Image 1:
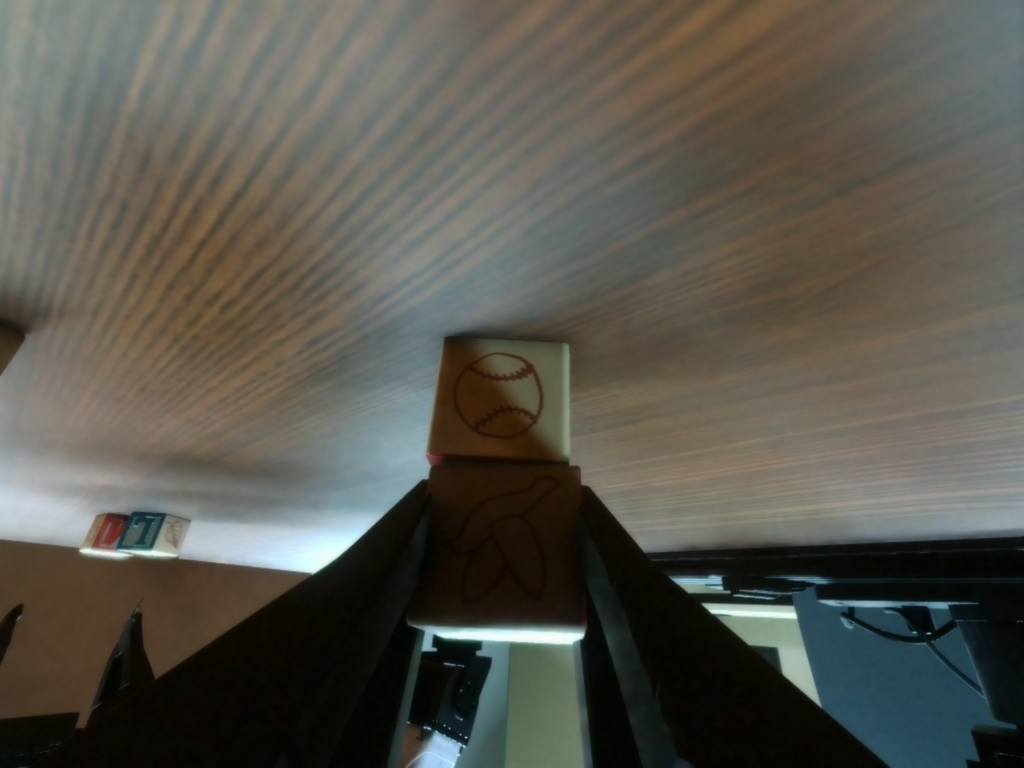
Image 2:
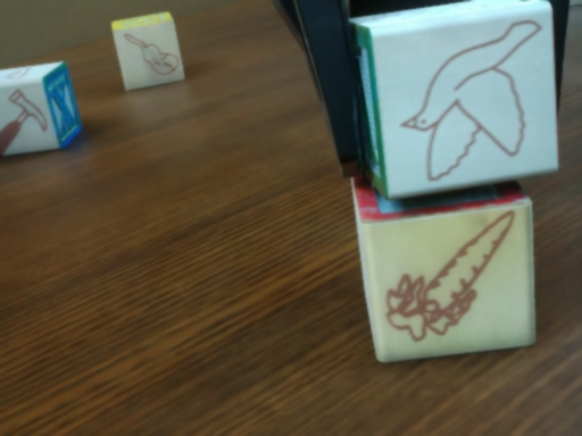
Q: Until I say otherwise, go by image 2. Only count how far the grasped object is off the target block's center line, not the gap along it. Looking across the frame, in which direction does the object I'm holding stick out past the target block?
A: To the right.
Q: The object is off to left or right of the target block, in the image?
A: Right
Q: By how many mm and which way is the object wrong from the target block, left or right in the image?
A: 3 mm right
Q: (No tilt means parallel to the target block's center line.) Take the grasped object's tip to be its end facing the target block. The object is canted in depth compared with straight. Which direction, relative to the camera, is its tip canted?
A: Toward the camera
